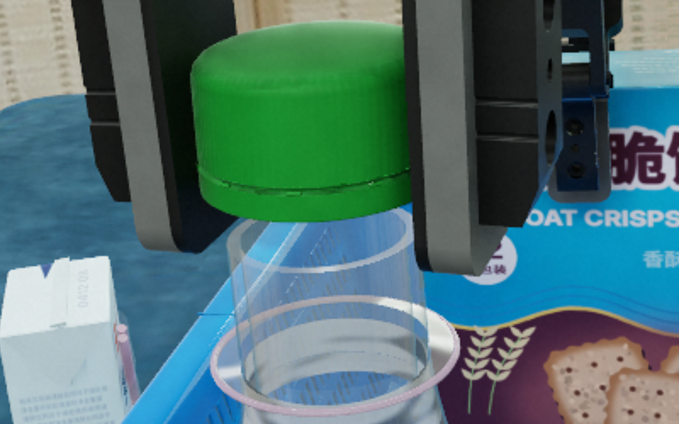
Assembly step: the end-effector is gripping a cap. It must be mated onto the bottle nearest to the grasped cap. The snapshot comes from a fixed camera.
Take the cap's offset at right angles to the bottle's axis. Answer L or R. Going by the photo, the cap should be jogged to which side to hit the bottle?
L
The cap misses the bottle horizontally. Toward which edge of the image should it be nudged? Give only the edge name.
left
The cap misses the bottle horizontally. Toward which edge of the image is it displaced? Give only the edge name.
right
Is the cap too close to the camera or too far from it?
Too close
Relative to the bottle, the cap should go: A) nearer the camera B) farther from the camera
B
